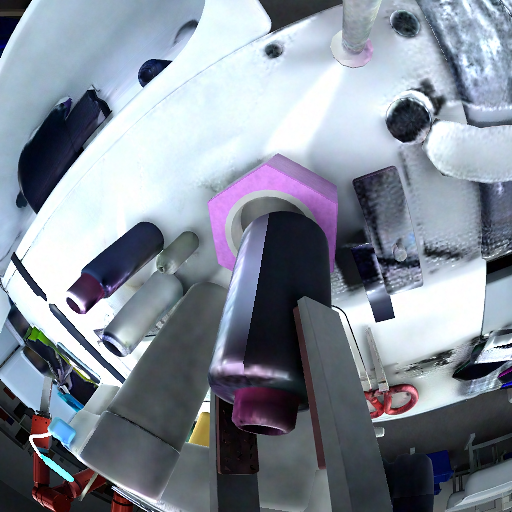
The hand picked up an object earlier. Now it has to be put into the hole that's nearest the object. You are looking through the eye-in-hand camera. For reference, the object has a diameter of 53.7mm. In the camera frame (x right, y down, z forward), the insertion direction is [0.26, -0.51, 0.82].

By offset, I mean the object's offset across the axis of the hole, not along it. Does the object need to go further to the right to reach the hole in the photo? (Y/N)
N
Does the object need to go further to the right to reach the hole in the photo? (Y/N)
N
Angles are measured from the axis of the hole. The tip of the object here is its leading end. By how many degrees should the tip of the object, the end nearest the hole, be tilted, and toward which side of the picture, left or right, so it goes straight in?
9° to the right
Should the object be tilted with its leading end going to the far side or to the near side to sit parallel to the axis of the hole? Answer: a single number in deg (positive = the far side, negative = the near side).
5
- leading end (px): (284, 246)
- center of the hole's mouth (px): (271, 237)
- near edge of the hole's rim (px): (285, 199)
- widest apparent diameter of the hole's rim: 85 px
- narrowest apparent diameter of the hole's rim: 73 px
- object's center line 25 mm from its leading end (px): (282, 274)
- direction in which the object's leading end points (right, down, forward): [0.14, -0.62, 0.77]
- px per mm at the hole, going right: 1.6
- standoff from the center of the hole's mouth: 6.8 mm
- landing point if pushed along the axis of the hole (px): (286, 241)
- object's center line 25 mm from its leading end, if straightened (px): (276, 269)
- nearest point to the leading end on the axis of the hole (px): (268, 242)
